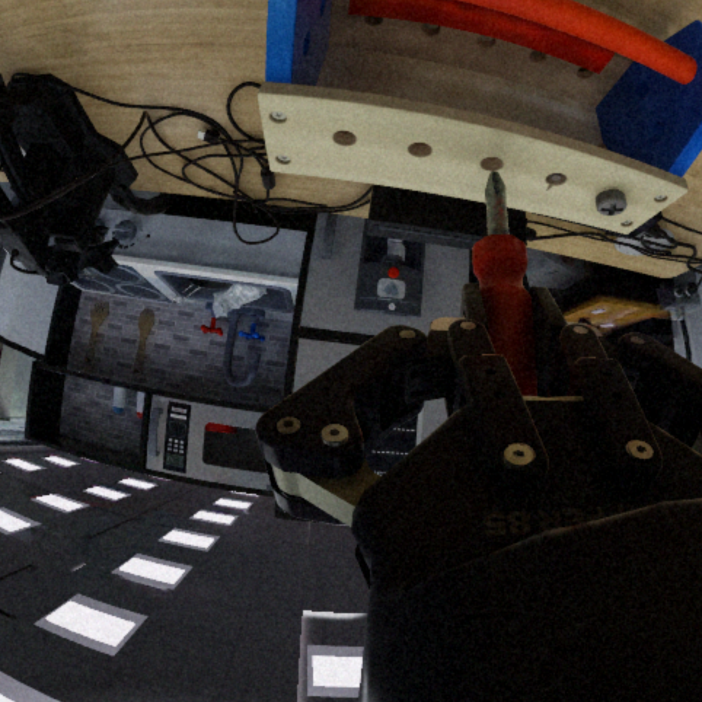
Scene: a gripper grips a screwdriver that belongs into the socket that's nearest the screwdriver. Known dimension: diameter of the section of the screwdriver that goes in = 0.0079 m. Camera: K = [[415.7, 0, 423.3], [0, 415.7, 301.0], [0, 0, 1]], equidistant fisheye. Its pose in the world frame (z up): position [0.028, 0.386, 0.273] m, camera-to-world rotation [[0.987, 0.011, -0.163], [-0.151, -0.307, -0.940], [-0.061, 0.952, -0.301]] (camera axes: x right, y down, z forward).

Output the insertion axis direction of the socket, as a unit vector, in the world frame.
[0.00, 0.00, -1.00]

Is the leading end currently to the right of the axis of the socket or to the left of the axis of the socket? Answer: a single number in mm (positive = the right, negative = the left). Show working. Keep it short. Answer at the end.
Leading end at [494, 173], socket at [491, 164]
Gap along the axis ≈ 9.0 mm
Pushed straight in, it lands at [493, 160]
Its miss has a component of 2.0 px to the right
Scale that way ≈ 1.83 px/mm
Offset = 2.0 / 1.83 = 1.1 mm
So: 1.1

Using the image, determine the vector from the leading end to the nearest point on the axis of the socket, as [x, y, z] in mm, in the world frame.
[-1.1, -3.8, 0.0]

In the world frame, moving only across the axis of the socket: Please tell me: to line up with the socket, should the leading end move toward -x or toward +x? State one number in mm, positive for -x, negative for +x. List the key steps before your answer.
Move to the right ≈ -1.1 mm, along [1.00, 0.01, 0.00]
Move further from the camera ≈ 3.8 mm, along [0.01, -1.00, 0.00]
x: -1.1 × 1.0 + 3.8 × 0.01 = -1.1 mm
So: 1.1

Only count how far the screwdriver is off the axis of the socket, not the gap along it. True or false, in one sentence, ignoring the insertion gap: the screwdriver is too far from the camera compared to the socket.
False, it is not too far from the camera.

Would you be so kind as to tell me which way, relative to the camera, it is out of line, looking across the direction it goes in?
Toward the camera

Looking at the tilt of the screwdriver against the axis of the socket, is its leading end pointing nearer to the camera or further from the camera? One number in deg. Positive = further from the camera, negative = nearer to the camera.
13

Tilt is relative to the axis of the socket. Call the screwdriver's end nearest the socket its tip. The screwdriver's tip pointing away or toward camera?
away

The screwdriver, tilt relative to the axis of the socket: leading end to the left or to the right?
Left
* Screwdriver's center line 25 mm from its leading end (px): [496, 207]
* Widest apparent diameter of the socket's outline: 22 px
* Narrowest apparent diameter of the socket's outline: 13 px
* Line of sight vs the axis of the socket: 53 degrees
